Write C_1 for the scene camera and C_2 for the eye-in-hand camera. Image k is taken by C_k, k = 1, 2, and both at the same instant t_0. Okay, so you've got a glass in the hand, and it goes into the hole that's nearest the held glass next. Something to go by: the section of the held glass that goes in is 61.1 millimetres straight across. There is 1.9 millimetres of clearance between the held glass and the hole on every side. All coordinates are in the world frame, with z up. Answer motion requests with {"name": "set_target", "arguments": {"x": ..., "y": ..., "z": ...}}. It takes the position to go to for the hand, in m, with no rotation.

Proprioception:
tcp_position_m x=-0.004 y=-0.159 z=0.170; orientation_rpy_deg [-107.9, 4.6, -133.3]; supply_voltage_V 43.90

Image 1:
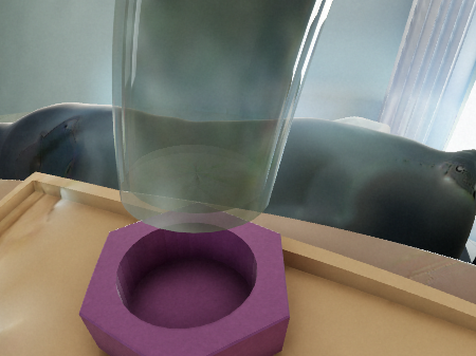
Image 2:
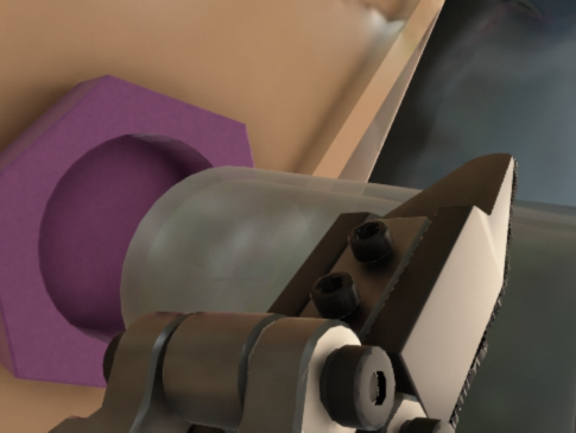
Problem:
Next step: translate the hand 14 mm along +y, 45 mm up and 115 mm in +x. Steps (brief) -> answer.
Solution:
Now at x=-0.004 y=-0.159 z=0.170
Move by x=0.115 y=0.014 z=0.045
x: -0.004 + 0.115 = 0.111
y: -0.159 + 0.014 = -0.145
z: 0.170 + 0.045 = 0.215
So: {"name": "set_target", "arguments": {"x": 0.111, "y": -0.145, "z": 0.215}}
